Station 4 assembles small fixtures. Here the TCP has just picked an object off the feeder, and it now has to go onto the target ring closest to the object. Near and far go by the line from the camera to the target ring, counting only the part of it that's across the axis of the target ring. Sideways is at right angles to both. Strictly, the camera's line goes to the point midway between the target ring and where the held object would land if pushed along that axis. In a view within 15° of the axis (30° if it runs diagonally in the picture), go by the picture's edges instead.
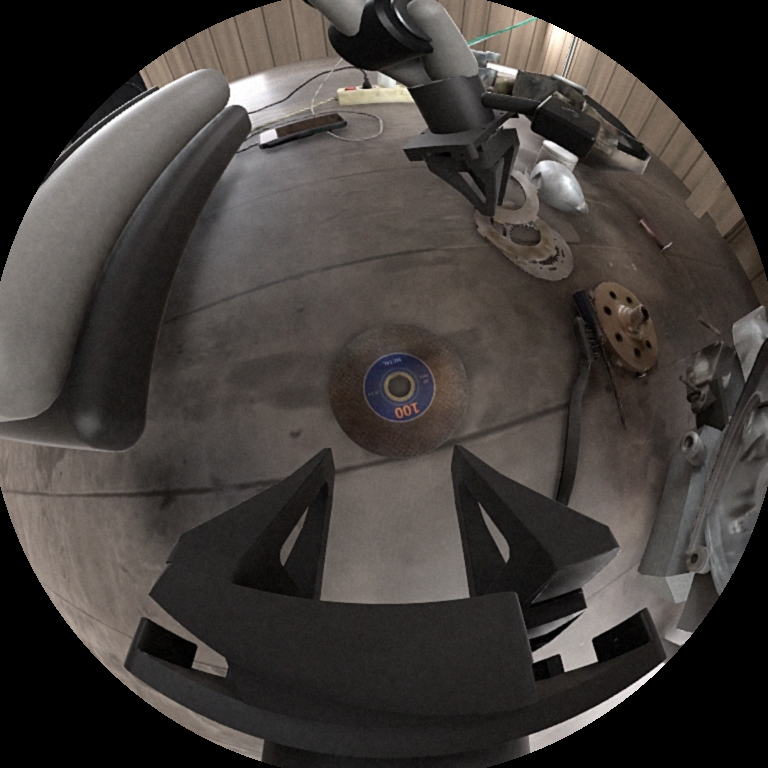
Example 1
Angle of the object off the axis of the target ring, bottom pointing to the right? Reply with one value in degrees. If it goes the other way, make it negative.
-13
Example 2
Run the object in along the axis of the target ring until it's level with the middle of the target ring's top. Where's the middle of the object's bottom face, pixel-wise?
(496, 203)
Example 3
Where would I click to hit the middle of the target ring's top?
(516, 226)
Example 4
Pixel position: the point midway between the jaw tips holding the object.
(492, 210)
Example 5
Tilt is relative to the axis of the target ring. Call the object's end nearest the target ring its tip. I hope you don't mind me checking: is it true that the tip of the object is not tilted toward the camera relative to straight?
Yes
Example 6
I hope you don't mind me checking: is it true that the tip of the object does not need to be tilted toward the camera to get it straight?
No
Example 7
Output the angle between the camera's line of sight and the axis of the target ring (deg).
56
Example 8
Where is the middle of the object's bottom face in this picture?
(501, 189)
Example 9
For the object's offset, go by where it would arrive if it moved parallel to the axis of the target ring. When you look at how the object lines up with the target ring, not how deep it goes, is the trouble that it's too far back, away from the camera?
Yes
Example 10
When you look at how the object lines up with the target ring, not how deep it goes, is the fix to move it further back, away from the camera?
No
